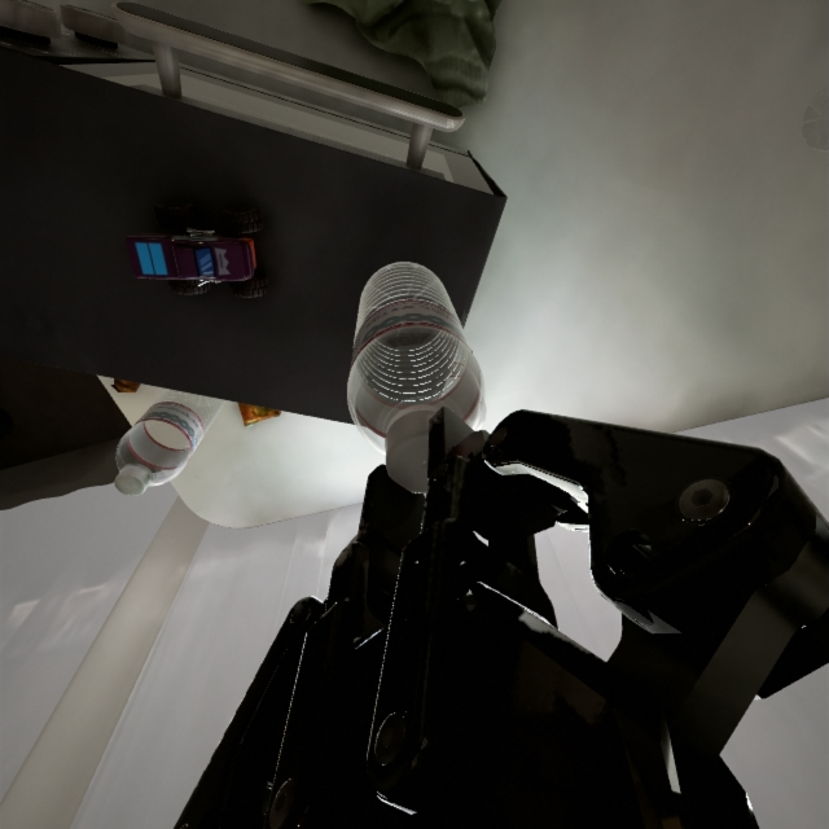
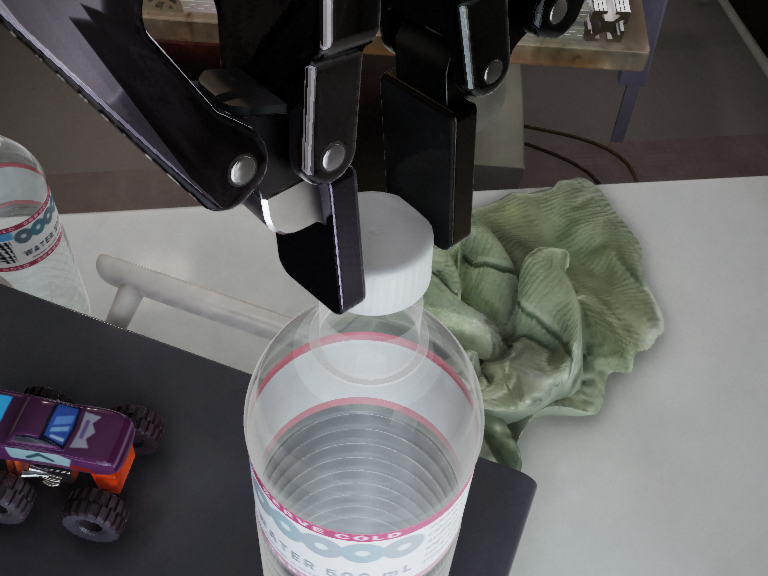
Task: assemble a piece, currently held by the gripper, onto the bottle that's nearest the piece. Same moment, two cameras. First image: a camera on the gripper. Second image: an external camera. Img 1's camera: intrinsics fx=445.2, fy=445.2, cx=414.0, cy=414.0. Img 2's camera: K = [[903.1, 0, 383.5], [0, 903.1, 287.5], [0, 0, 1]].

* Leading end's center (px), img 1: (422, 443)
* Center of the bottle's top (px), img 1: (421, 437)

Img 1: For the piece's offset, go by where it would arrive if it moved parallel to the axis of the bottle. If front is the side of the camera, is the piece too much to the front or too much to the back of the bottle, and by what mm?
Too much to the front, 7 mm.

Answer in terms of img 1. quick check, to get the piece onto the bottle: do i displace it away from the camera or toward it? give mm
away from the camera, 7 mm
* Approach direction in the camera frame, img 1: [-0.05, -0.51, 0.86]
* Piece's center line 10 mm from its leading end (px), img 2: (373, 239)
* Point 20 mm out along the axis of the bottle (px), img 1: (425, 467)
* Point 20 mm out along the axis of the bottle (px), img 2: (372, 278)
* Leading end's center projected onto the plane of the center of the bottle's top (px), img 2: (369, 310)
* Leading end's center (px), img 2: (371, 269)
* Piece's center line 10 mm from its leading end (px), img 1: (424, 459)
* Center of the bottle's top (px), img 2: (369, 333)
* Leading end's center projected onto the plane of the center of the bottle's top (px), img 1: (420, 422)

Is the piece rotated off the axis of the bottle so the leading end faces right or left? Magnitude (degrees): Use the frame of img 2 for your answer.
0°
